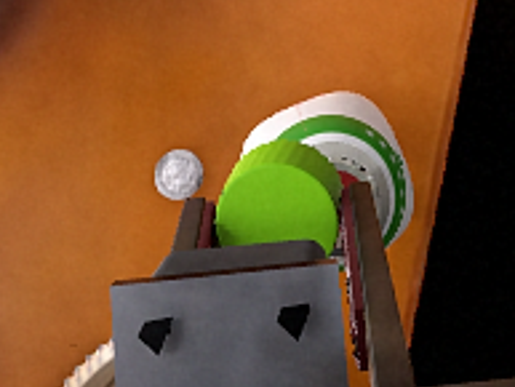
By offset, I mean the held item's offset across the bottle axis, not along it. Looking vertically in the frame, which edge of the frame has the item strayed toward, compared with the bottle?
The top edge
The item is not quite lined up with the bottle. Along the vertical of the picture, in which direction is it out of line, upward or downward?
Upward
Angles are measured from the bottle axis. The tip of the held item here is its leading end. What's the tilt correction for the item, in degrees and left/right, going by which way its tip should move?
6° left
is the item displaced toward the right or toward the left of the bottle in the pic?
toward the left
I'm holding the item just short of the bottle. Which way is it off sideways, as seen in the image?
Left.
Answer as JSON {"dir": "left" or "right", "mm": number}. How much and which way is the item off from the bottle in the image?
{"dir": "left", "mm": 13}
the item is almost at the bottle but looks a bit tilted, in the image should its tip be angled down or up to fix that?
its tip should be angled down.
